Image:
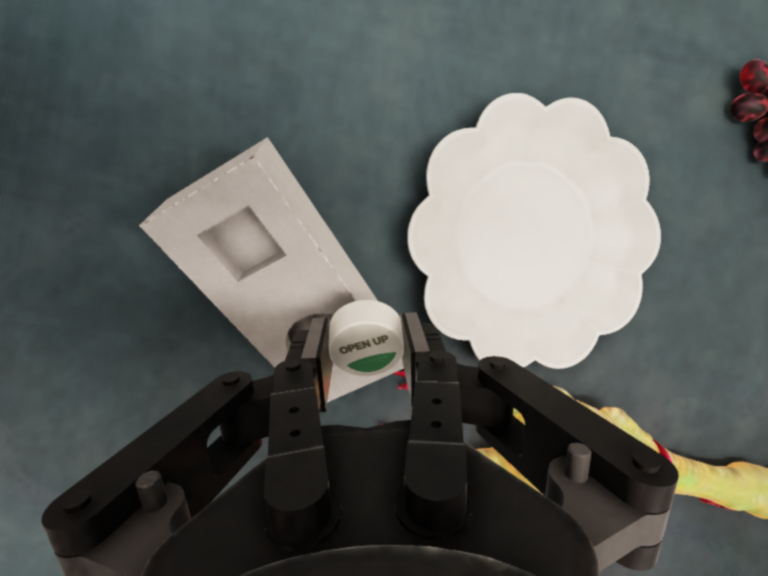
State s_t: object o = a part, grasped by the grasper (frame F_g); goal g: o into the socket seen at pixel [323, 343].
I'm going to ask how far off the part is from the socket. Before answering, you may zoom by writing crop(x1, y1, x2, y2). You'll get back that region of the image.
crop(190, 150, 450, 410)
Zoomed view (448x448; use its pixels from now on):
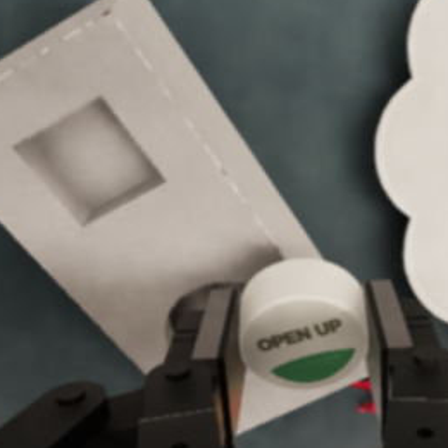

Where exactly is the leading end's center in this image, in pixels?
(303, 307)

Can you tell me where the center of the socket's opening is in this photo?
(230, 334)

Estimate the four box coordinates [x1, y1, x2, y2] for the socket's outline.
[165, 281, 294, 381]

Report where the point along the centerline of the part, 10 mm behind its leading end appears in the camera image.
(303, 335)

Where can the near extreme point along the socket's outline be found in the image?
(230, 281)

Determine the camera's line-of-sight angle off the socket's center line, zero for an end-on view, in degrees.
40

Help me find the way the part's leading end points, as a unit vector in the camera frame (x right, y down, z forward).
[-0.06, -0.59, 0.81]

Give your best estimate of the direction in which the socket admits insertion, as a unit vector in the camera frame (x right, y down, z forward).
[-0.06, -0.53, 0.84]

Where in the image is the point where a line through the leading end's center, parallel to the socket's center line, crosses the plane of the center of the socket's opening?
(301, 266)

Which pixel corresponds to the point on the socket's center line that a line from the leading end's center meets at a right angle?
(226, 377)

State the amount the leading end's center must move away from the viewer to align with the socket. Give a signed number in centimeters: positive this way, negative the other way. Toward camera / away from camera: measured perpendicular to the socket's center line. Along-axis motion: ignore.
+2.39

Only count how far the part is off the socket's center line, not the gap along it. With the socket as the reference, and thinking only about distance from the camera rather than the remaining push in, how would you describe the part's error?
Closer to the camera than the target

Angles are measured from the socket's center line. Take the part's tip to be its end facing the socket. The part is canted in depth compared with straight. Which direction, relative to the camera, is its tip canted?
Toward the camera

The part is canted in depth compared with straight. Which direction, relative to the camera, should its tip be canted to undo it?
Away from the camera

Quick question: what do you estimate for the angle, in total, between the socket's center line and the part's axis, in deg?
4
